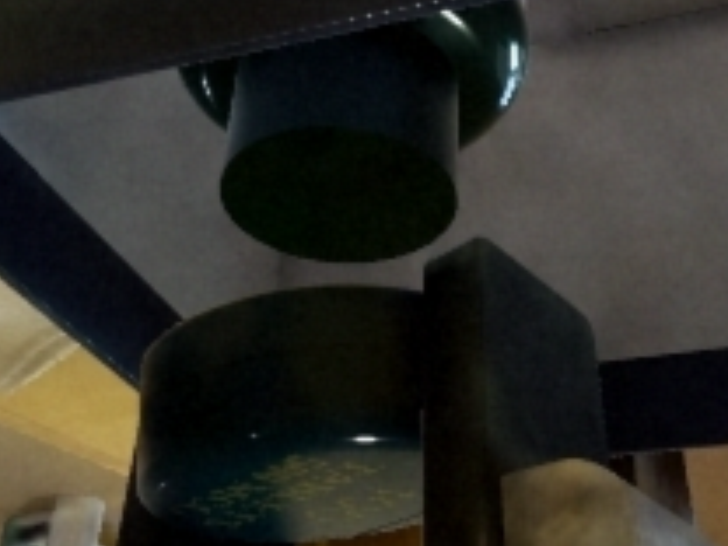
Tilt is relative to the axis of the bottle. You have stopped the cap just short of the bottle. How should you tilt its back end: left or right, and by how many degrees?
Left, 9°
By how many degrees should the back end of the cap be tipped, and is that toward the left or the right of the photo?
9°, toward the left.
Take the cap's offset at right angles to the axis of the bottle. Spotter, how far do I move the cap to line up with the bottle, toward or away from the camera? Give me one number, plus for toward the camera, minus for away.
-5.3 mm
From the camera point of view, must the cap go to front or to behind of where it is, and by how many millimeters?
To behind, 5.3 mm
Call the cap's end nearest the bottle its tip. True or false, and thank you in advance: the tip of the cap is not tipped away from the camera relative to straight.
True
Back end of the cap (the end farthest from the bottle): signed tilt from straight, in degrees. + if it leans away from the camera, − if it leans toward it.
4°
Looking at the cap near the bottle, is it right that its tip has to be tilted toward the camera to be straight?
No
